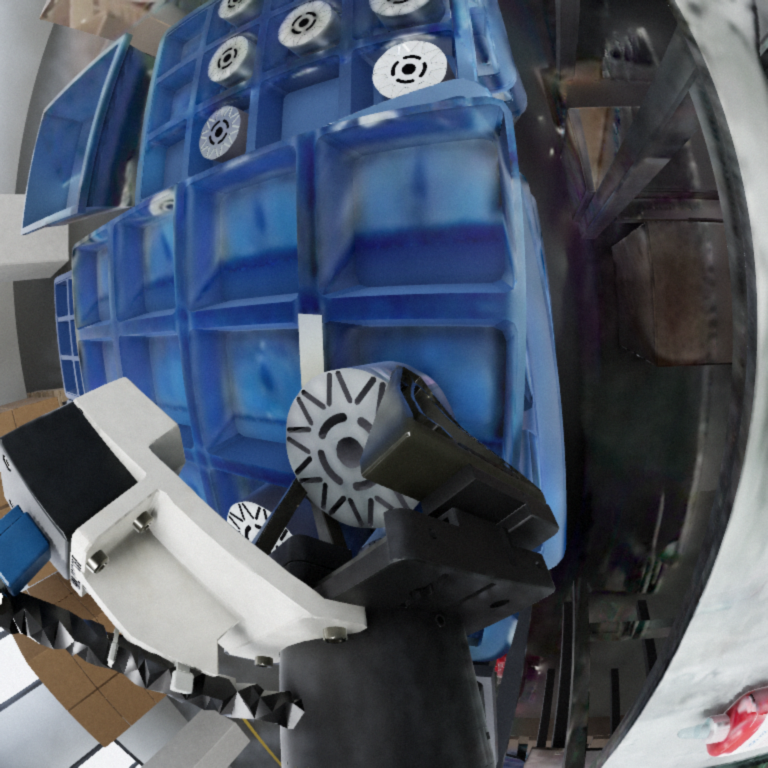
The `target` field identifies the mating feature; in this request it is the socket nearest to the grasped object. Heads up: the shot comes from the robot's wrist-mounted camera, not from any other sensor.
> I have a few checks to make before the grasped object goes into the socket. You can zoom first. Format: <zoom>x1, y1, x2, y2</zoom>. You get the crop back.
<zoom>220, 250, 650, 680</zoom>
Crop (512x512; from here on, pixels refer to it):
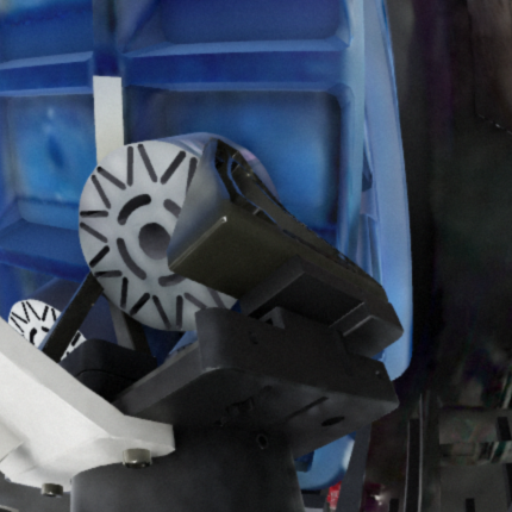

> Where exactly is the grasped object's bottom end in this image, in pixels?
(202, 215)

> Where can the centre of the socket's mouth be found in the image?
(230, 194)

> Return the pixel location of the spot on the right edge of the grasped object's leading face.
(282, 228)

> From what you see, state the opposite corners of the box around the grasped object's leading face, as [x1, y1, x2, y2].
[133, 132, 282, 292]

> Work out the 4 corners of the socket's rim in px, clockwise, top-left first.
(119, 84), (355, 81), (343, 305), (134, 275)

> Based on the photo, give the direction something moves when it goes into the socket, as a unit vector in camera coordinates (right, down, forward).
[0.38, -0.21, 0.90]

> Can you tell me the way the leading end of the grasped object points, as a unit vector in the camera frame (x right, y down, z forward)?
[0.45, -0.13, 0.89]

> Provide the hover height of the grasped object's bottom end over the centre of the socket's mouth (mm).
8

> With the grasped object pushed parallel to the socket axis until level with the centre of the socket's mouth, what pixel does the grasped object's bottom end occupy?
(208, 210)

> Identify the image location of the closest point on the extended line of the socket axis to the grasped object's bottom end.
(224, 199)

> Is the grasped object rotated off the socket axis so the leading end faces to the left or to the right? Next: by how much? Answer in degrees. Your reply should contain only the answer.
4 degrees right

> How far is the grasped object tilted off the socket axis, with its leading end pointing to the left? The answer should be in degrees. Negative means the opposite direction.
-4

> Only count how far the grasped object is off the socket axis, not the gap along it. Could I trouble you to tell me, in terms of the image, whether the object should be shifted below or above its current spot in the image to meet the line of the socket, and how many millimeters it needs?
Above, 9 mm

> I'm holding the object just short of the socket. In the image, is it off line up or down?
down

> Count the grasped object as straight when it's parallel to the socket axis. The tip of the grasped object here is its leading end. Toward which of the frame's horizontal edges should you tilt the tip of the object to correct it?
Toward the top edge

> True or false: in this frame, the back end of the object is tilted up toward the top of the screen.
True
